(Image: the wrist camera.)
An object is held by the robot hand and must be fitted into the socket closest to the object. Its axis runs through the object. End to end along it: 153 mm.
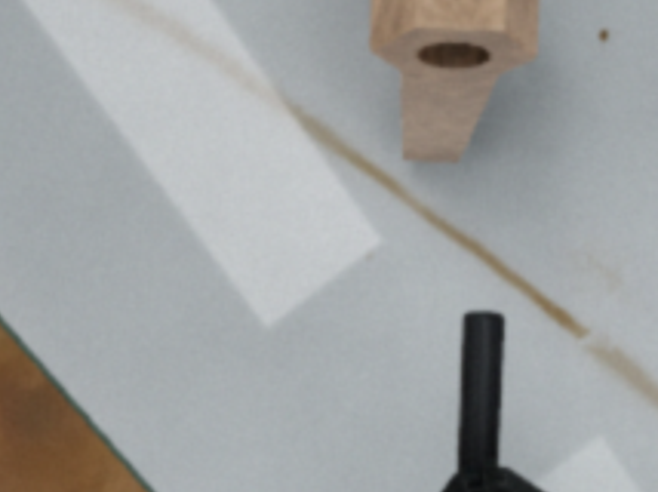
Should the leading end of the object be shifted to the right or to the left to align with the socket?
left
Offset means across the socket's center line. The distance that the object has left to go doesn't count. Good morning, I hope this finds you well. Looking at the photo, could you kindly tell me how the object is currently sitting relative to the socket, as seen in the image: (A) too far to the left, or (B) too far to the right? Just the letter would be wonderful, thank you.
B
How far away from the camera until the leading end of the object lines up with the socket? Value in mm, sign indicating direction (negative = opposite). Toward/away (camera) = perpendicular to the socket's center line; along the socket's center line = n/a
-1.4
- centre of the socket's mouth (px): (453, 55)
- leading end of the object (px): (483, 312)
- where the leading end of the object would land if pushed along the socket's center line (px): (493, 60)
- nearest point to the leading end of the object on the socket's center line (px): (445, 310)
